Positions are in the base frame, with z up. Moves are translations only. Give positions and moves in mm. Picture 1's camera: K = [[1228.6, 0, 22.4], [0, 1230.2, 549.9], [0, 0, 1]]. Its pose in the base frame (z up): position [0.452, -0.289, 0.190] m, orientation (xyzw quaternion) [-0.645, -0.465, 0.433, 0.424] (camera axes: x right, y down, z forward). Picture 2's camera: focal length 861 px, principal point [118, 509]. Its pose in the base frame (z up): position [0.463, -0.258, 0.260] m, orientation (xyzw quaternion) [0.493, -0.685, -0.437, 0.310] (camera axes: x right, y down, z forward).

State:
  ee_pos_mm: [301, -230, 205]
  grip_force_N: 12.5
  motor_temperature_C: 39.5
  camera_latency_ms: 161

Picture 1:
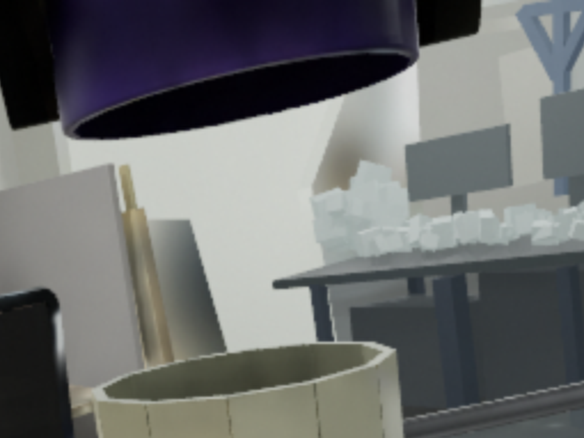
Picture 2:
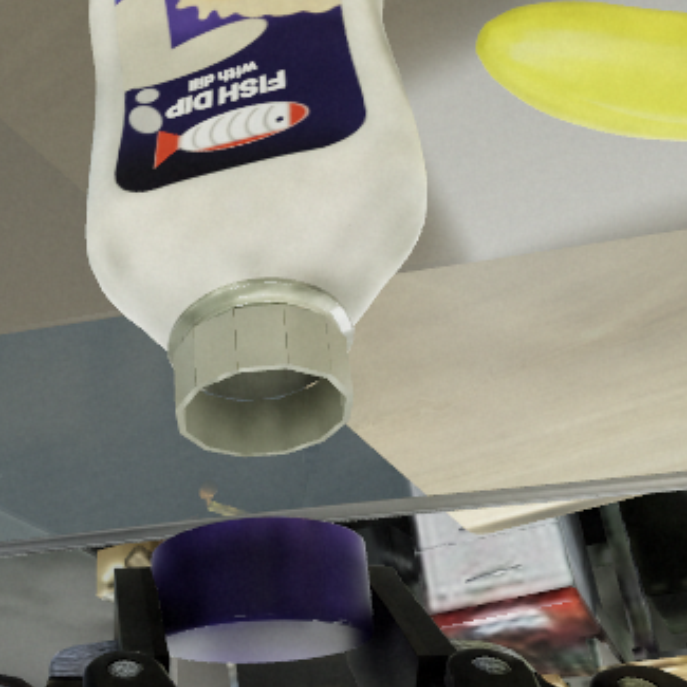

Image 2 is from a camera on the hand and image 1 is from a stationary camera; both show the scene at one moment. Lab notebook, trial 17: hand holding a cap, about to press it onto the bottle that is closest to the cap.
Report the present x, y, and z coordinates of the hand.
[301, -230, 205]
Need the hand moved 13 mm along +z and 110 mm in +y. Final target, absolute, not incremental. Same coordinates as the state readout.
[301, -120, 218]
